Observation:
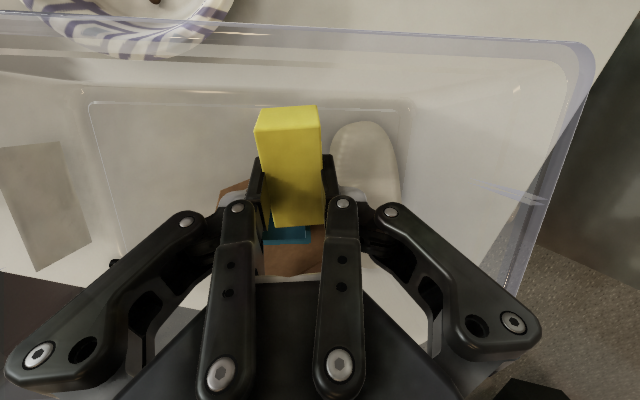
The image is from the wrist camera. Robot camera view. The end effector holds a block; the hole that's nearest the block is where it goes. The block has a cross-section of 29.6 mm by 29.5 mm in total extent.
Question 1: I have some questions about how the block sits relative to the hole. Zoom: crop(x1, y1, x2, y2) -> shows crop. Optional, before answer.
crop(200, 90, 430, 320)
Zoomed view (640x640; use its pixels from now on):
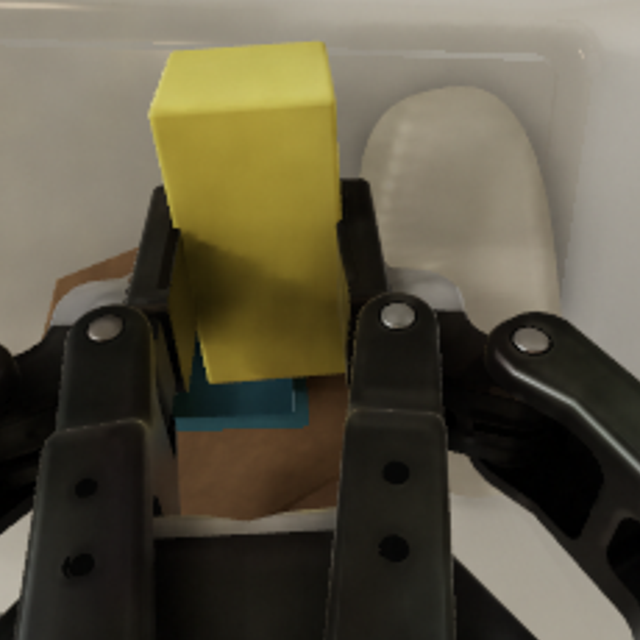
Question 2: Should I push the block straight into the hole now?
Not yet. Tilt the block's rear end 3 degrees right and 13 degrees to the near side, pivoting on its leading end. Move the block 14 mm left and 3 mm to the far side. Then push it straight in.
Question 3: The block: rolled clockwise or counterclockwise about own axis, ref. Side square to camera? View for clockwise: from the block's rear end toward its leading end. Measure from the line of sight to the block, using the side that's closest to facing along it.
Clockwise
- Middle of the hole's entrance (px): (217, 351)
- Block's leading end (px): (278, 335)
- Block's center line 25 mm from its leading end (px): (266, 242)
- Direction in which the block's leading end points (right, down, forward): [0.05, 0.78, 0.62]
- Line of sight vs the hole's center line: 35 degrees
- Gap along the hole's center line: 8 mm
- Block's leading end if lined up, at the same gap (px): (214, 332)
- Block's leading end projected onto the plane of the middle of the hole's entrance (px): (279, 354)
